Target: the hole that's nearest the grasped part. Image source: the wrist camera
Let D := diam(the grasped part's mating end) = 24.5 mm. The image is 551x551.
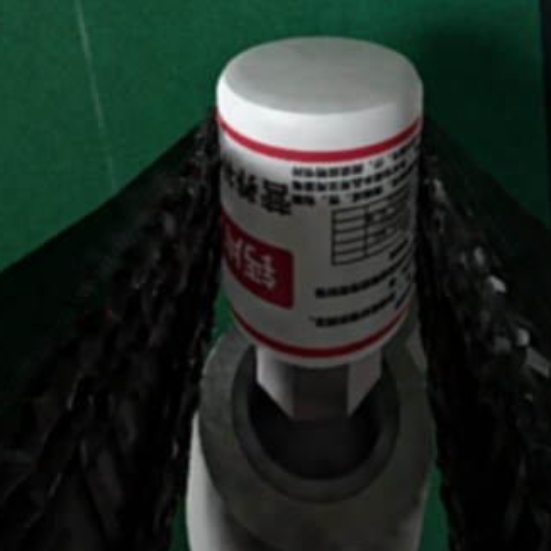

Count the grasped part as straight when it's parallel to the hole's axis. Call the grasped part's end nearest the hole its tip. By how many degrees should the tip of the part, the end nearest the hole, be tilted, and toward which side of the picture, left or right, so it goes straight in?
6° to the left

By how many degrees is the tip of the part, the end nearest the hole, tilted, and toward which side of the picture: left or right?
6° to the right

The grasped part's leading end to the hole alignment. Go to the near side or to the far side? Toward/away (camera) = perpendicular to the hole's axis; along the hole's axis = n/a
near side

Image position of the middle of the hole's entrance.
(316, 392)

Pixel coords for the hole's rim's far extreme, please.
(324, 327)

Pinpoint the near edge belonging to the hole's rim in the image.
(305, 479)

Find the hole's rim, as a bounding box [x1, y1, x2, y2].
[246, 326, 384, 480]

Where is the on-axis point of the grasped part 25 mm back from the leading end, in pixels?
(319, 236)

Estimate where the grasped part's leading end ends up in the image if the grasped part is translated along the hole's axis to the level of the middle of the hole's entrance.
(316, 367)
